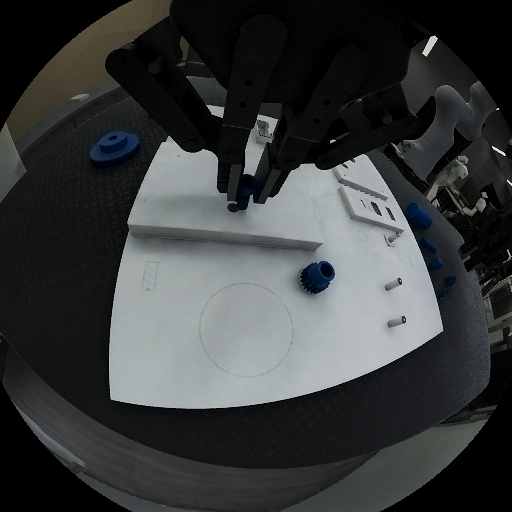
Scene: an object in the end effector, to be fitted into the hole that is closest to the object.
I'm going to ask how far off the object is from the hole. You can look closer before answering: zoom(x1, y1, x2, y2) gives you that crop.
zoom(200, 150, 300, 250)
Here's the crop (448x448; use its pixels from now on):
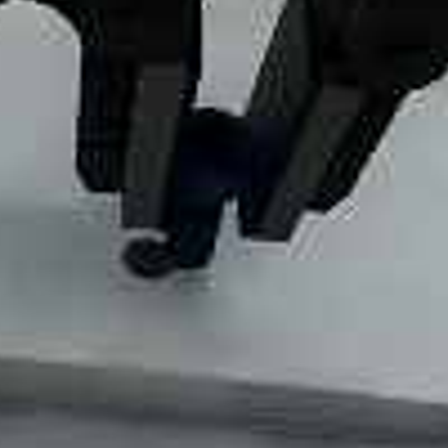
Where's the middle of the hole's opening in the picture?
(149, 258)
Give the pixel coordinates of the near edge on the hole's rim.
(142, 277)
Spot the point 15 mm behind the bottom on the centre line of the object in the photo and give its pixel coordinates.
(200, 196)
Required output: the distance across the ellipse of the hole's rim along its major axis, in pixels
53
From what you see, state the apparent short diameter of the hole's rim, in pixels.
39
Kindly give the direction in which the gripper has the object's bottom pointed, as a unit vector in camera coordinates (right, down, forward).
[-0.18, 0.35, 0.92]
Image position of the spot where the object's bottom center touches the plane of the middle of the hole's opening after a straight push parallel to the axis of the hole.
(186, 257)
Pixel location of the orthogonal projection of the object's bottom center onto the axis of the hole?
(150, 252)
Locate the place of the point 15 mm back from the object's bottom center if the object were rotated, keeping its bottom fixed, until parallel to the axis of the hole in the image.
(211, 189)
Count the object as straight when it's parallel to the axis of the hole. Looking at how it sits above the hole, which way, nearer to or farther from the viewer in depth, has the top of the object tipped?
Toward the viewer
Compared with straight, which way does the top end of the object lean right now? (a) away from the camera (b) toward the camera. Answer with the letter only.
b
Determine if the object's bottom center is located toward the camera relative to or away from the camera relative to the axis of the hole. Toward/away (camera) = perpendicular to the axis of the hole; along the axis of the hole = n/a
away
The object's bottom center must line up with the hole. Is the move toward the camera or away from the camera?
toward
